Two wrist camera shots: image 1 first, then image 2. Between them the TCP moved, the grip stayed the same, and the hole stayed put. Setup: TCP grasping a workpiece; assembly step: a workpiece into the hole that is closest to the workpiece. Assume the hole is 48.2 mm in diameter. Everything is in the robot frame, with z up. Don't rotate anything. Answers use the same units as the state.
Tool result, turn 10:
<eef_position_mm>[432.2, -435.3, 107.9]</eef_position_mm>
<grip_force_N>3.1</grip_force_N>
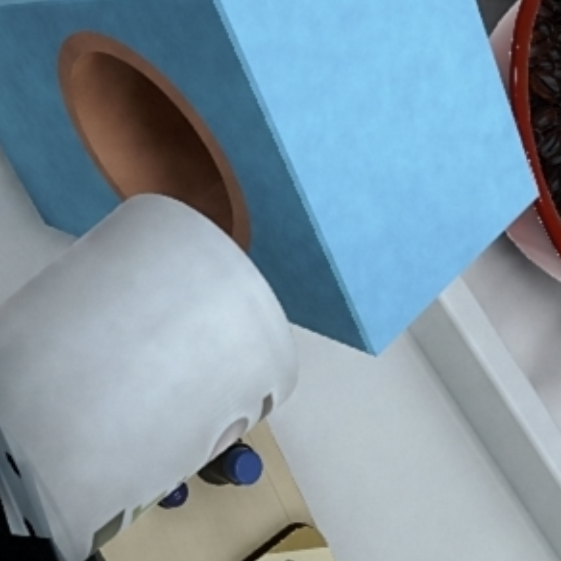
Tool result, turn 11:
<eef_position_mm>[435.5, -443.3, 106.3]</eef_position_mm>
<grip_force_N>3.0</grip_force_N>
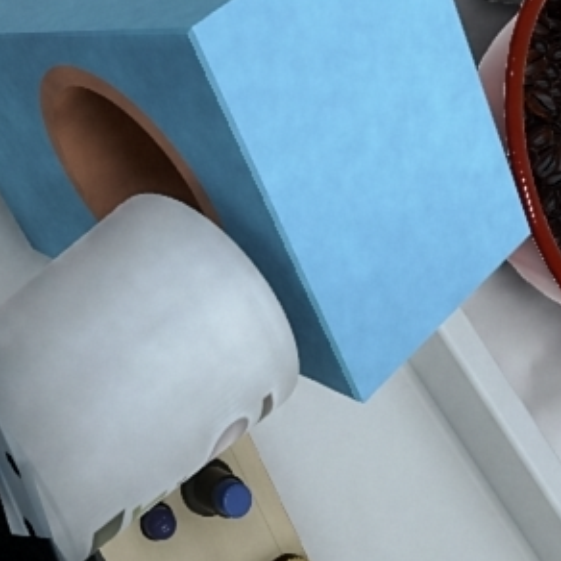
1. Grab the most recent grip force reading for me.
3.0 N
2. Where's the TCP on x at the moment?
435.5 mm
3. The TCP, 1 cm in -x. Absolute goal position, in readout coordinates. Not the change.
[425.5, -443.3, 106.3]
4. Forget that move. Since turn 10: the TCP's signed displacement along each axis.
[3.3, -8.0, -1.6]
